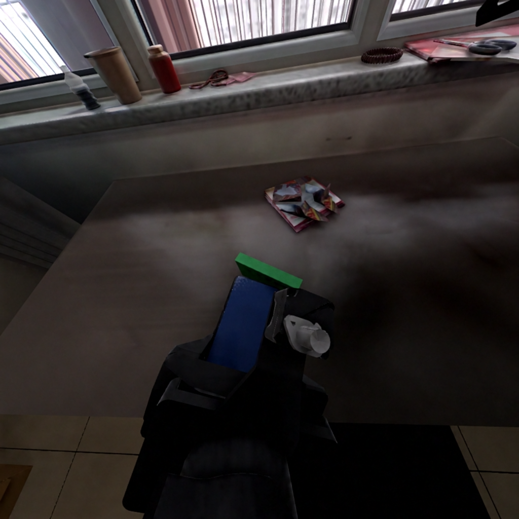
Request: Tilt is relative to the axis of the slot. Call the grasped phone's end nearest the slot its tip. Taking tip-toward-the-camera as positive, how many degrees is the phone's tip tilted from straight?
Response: -10 degrees
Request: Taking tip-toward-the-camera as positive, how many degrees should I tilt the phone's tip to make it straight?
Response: 10 degrees
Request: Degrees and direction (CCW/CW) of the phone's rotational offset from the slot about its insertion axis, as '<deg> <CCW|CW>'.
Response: 20 CW
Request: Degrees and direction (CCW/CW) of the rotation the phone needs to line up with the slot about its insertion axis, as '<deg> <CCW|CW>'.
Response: 20 CCW
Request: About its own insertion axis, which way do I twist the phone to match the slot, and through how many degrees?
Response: Counterclockwise, through 20 degrees.
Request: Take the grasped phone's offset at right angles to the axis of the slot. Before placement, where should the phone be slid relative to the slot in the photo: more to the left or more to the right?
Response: It should be slid more to the right.
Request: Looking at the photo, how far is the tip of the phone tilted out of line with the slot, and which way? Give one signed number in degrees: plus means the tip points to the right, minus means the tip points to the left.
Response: -13°
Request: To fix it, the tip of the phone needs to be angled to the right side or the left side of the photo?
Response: It needs to be angled to the right side.
